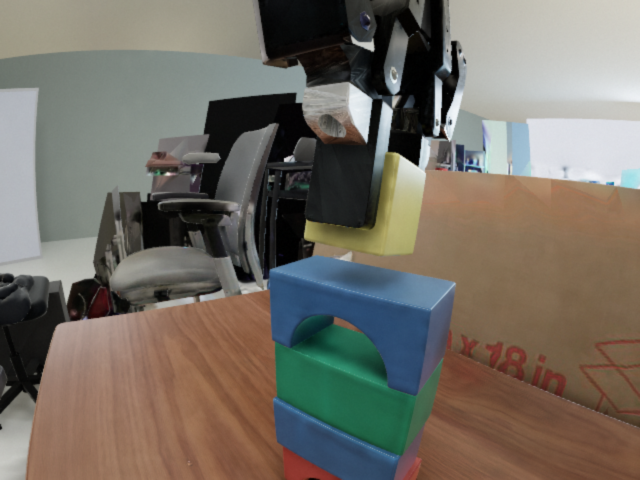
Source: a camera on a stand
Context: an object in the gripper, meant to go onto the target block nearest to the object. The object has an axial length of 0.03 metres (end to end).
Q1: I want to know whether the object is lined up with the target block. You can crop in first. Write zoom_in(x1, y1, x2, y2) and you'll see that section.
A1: zoom_in(150, 80, 540, 470)
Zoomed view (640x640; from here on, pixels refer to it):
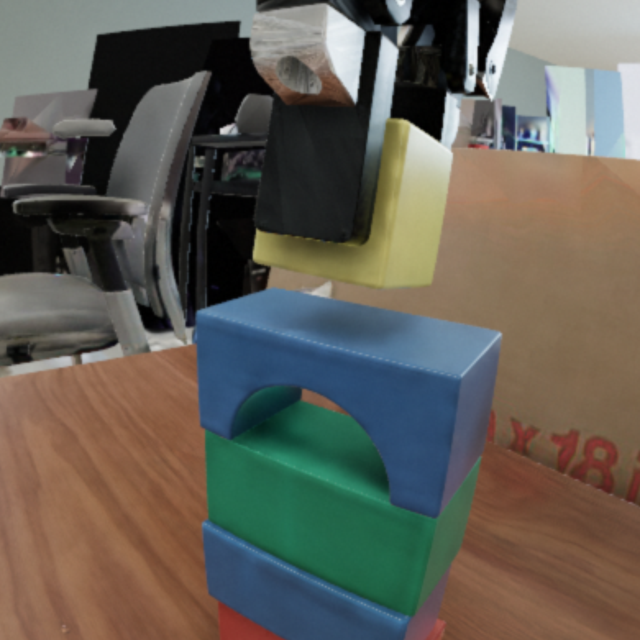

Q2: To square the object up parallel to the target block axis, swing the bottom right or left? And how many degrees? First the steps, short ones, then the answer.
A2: Bottom at x=345, y=275
10 mm back along its center line: x=353, y=227
If it were straight, that would be at x=347, y=227
The difference has a component of 6.1 px right
At about 4.92 px/mm, that's 6.1 / 4.92 = 1.2 mm
Its top leans asin(1.2 / 10) = 7° that way, so its bottom points left
=> 7 deg right

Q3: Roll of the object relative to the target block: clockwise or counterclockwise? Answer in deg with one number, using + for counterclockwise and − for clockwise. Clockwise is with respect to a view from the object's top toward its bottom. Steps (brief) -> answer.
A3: Across its bottom, its midline runs from x=288, y=263 to x=410, y=289
Matched to the target block, that would run from x=288, y=263 to x=409, y=289
So it's rolled about 1° counterclockwise
=> 1

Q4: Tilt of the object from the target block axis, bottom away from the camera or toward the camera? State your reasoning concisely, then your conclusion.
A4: If it were straight, the object would be seen about 77° from end-on
It's seen about 85° from end-on
Its top leans 85 - 77 = 8° away from the camera, so its bottom points toward the camera
=> toward

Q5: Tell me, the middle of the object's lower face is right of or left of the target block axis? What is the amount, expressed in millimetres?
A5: 0.5 mm left

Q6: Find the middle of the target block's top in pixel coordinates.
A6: x=345, y=321

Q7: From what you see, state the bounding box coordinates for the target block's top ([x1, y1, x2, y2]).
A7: [192, 286, 503, 376]

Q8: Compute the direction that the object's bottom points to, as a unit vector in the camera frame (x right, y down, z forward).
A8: [-0.15, 0.98, 0.08]

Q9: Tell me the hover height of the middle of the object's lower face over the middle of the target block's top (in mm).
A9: 9.6

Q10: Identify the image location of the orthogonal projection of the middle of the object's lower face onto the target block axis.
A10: x=347, y=276

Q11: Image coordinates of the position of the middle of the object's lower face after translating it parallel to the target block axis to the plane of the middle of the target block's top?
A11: x=343, y=320

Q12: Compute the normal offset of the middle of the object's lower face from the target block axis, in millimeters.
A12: 0.6

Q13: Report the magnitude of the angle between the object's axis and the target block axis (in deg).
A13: 10
